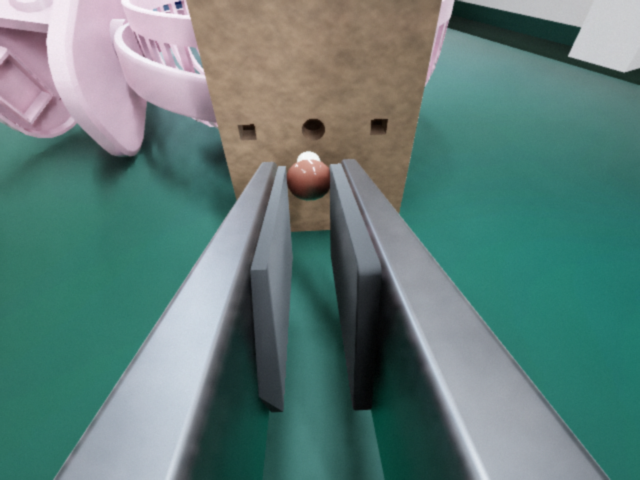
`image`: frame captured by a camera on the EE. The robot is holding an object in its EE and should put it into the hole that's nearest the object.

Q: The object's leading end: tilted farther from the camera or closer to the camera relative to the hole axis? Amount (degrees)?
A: 1° farther
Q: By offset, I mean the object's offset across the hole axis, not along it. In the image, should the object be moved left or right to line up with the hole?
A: Right
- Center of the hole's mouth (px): (313, 129)
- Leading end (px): (308, 162)
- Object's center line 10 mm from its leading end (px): (309, 181)
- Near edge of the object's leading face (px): (307, 151)
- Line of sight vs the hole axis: 26°
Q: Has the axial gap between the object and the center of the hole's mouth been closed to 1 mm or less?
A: No
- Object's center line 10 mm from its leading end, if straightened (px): (309, 182)
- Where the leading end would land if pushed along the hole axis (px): (307, 130)
